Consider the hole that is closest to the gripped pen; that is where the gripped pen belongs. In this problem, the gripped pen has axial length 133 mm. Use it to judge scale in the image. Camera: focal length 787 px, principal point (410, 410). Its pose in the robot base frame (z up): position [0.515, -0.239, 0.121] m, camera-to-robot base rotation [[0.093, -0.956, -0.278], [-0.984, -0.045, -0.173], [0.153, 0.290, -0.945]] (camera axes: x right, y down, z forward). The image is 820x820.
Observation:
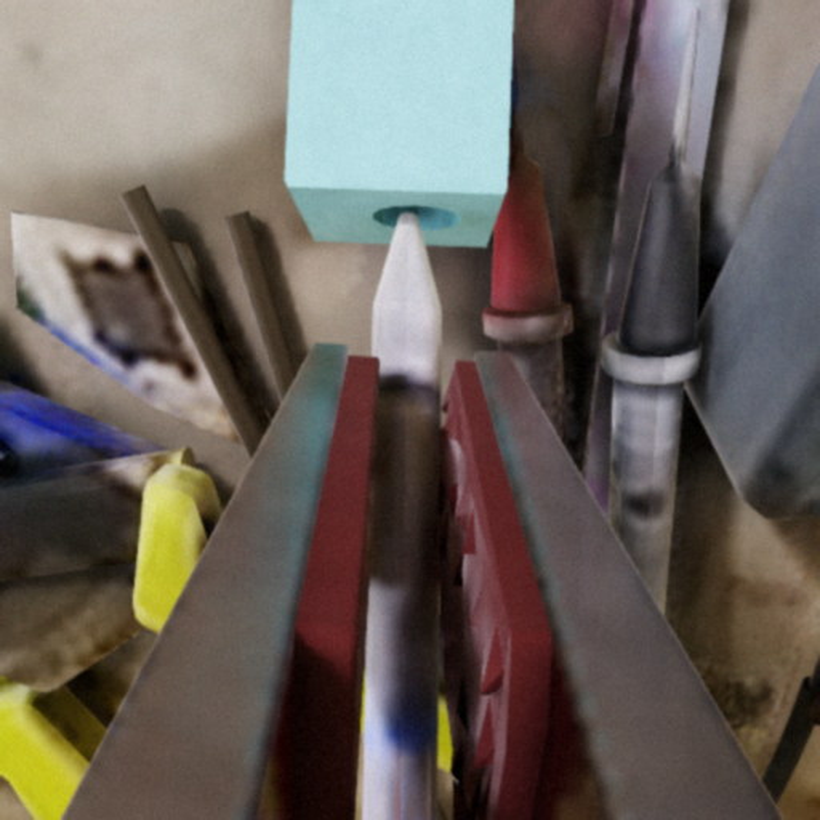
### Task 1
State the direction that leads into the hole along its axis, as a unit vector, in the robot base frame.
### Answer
[0.95, 0.00, -0.32]
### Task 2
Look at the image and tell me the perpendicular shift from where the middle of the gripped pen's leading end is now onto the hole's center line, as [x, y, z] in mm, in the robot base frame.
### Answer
[-0.9, -1.4, -2.6]
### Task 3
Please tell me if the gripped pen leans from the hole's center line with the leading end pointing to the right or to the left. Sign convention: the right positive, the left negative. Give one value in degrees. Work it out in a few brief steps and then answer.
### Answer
Leading end at (408, 213)
50 mm back along its center line: (400, 698)
If it were straight, that would be at (390, 686)
The difference has a component of 10.8 px to the right
At about 9.82 px/mm, that's 10.8 / 9.82 = 1.1 mm
Its back end leans asin(1.1 / 50) = 1° that way, so its leading end points to the left
=> -1
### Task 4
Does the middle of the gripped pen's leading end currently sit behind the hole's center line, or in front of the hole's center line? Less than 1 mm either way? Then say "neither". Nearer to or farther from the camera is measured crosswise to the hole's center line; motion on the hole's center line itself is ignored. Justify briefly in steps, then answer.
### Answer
Leading end at (408, 213), hole at (416, 218)
Gap along the axis ≈ 0.4 mm
Pushed straight in, it lands at (408, 210)
Its miss has a component of 7.9 px toward the viewer
Scale that way ≈ 2.67 px/mm
Offset = 7.9 / 2.67 = 3.0 mm
=> in front
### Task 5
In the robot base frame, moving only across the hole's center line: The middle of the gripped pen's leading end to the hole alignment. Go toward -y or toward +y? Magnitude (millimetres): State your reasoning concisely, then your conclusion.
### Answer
Move to the right ≈ 0.9 mm, along [0.05, -0.99, 0.16]
Move away from the viewer ≈ 3.0 mm, along [-0.32, -0.17, -0.93]
y: 0.9 × -0.99 + 3.0 × -0.17 = -1.4 mm
=> -y, 1.4 mm
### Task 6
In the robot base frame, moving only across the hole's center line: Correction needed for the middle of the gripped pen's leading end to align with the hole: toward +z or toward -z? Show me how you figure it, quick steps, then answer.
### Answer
Move to the right ≈ 0.9 mm, along [0.05, -0.99, 0.16]
Move away from the viewer ≈ 3.0 mm, along [-0.32, -0.17, -0.93]
z: 0.9 × 0.16 + 3.0 × -0.93 = -2.6 mm
=> -z
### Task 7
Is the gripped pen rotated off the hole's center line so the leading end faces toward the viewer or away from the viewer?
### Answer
away
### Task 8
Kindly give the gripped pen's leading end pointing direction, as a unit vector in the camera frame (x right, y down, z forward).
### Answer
[0.02, -0.99, 0.13]
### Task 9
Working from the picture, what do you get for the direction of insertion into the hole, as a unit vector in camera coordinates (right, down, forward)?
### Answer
[0.04, -1.00, 0.04]
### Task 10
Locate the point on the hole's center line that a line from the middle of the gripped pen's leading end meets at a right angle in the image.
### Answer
(416, 221)
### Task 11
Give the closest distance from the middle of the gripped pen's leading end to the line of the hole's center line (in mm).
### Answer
3.1 mm
